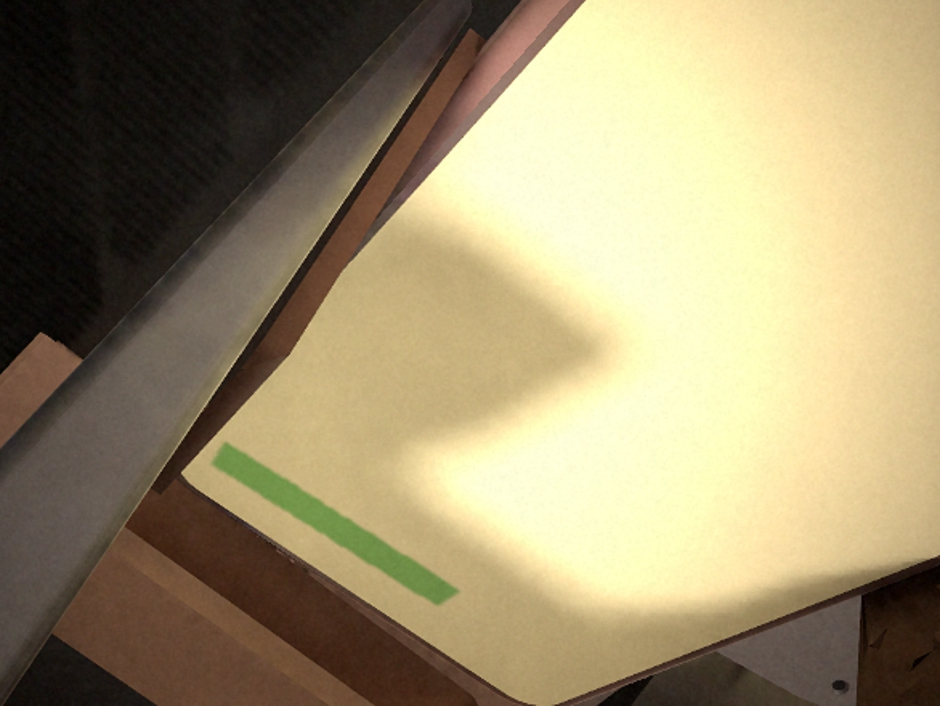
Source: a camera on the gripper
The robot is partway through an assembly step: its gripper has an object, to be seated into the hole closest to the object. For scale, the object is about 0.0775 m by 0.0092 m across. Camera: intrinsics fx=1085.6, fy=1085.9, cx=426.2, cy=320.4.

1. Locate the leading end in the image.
(353, 577)
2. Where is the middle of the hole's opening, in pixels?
(286, 599)
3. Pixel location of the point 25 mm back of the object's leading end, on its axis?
(434, 522)
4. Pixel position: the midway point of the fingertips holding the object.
(699, 331)
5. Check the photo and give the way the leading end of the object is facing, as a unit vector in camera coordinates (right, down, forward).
[-0.52, 0.48, 0.71]
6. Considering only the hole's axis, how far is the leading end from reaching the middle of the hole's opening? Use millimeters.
10.1 mm
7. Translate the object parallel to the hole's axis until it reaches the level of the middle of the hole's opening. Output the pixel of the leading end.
(319, 601)
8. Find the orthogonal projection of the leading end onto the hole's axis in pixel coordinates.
(319, 574)
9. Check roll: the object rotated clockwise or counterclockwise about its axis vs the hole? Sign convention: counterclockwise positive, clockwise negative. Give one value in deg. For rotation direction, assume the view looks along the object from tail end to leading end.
1
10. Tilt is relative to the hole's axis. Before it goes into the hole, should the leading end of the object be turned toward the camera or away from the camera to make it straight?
toward
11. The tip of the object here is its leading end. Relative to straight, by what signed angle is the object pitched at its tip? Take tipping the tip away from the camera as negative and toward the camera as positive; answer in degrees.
-8°
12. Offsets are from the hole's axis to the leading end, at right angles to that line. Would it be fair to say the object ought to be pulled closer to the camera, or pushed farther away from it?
pulled
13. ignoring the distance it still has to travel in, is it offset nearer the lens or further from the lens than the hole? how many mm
further from the lens, 5.4 mm
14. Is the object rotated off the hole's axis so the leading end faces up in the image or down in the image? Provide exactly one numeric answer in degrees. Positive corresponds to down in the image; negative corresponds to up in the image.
-1
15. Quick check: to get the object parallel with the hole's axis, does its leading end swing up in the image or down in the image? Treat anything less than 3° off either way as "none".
none
